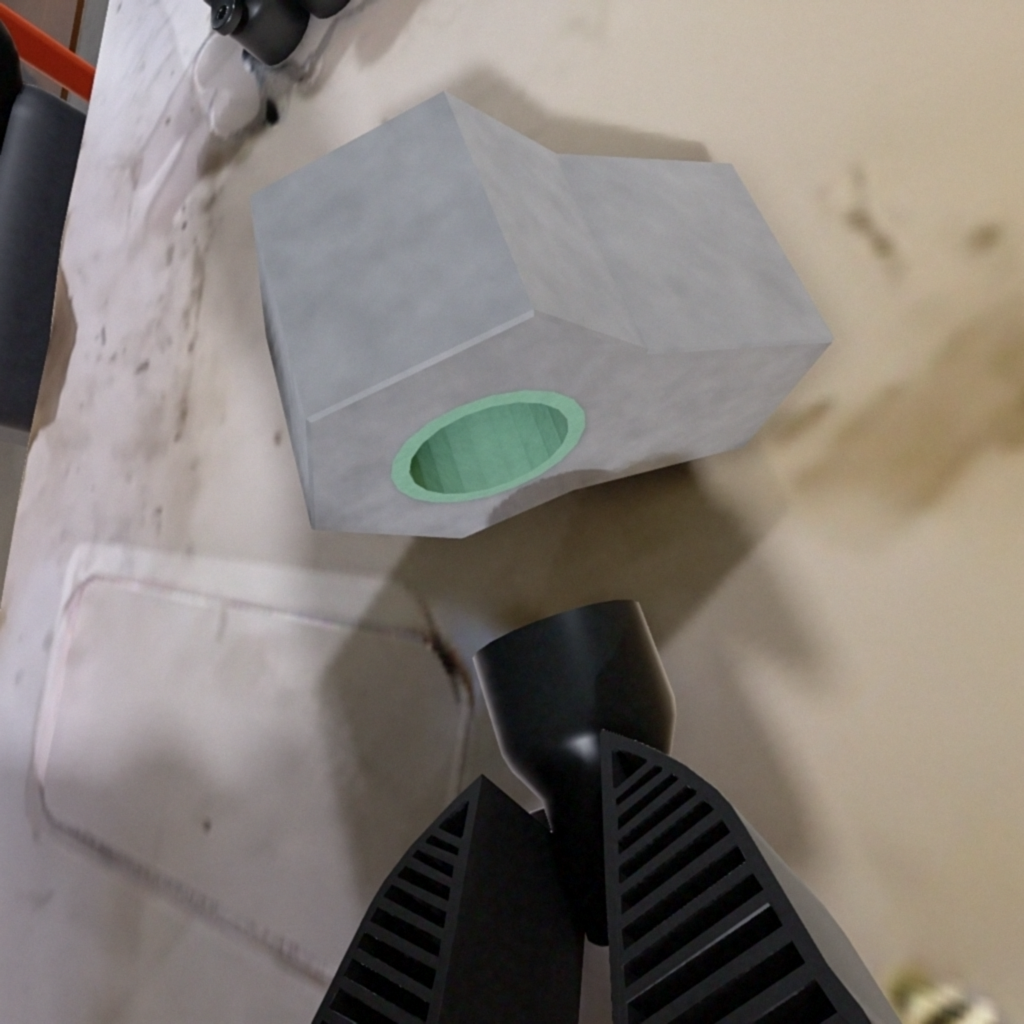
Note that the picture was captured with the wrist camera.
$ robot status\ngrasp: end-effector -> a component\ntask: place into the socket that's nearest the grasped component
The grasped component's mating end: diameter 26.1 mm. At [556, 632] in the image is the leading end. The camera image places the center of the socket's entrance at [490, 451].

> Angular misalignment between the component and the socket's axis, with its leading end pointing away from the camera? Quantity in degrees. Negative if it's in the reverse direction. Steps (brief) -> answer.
Leading end at [556, 632]
10 mm back along its center line: [578, 696]
If it were straight, that would be at [578, 696]
The difference has a component of 0.7 px further from the camera
At about 1.12 px/mm, that's 0.7 / 1.12 = 0.6 mm
Its back end leans asin(0.6 / 10) = 3° that way, so its leading end points nearer to the camera
So: -3
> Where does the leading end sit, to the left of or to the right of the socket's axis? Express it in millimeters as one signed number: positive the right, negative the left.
0.3
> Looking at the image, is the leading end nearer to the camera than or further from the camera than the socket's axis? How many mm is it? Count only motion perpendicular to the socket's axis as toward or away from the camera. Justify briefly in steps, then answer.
Leading end at [556, 632], socket at [490, 451]
Gap along the axis ≈ 31.0 mm
Pushed straight in, it lands at [495, 459]
Its miss has a component of 9.4 px further from the camera
Scale that way ≈ 2.79 px/mm
Offset = 9.4 / 2.79 = 3.4 mm
So: Further, 3.4 mm
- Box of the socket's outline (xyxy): [409, 402, 568, 493]
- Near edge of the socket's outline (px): [475, 411]
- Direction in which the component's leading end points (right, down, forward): [-0.30, -0.89, 0.33]
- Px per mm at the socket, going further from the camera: 2.9
